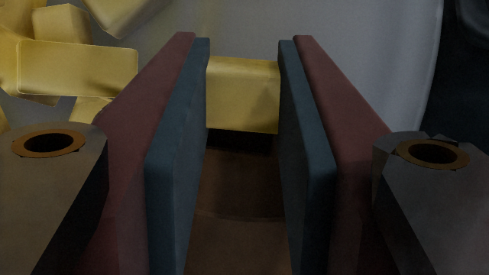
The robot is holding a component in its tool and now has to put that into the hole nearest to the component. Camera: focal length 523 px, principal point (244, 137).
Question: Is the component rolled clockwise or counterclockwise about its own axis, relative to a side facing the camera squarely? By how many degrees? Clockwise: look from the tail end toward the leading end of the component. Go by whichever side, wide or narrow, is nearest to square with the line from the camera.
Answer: 4° clockwise
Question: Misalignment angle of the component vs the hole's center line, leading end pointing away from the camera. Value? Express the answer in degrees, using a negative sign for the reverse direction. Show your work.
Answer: If it were straight, the component would be seen about 65° from end-on
It's seen about 69° from end-on
Its tail end leans 69 - 65 = 4° farther from the camera, so its leading end points closer to the camera
So: -4
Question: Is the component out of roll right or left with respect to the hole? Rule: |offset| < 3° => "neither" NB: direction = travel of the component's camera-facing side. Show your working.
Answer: Across its leading end, its midline runs from (190, 116) to (283, 124)
Matched to the hole, that would run from (189, 117) to (283, 122)
So it's rolled about 6° left
So: Left
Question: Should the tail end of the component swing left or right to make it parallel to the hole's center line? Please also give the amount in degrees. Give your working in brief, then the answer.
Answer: Leading end at (236, 120)
10 mm back along its center line: (239, 74)
If it were straight, that would be at (244, 75)
The difference has a component of 5.3 px left
At about 4.97 px/mm, that's 5.3 / 4.97 = 1.1 mm
Its tail end leans asin(1.1 / 10) = 6° that way, so its leading end points right
So: 6° right
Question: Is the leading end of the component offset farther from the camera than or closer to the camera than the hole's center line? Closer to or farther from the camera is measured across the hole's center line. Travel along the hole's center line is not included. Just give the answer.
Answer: Closer
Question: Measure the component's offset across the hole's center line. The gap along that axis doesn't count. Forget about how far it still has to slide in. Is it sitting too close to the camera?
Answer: Yes
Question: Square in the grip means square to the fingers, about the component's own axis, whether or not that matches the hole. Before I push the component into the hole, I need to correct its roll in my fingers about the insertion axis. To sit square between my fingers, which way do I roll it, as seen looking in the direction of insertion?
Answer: Counterclockwise
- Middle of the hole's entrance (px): (231, 136)
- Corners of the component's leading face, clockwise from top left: (195, 105), (283, 113), (283, 136), (184, 127)
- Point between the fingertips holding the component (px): (243, 85)
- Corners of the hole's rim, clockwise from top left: (187, 116), (274, 128), (279, 158), (182, 145)
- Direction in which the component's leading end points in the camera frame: [-0.07, 0.92, 0.39]
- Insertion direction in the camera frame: [-0.17, 0.88, 0.45]
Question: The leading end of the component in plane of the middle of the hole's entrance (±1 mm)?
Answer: No
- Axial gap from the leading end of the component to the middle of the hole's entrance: 7.8 mm
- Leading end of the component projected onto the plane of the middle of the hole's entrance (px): (230, 152)
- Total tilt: 7°
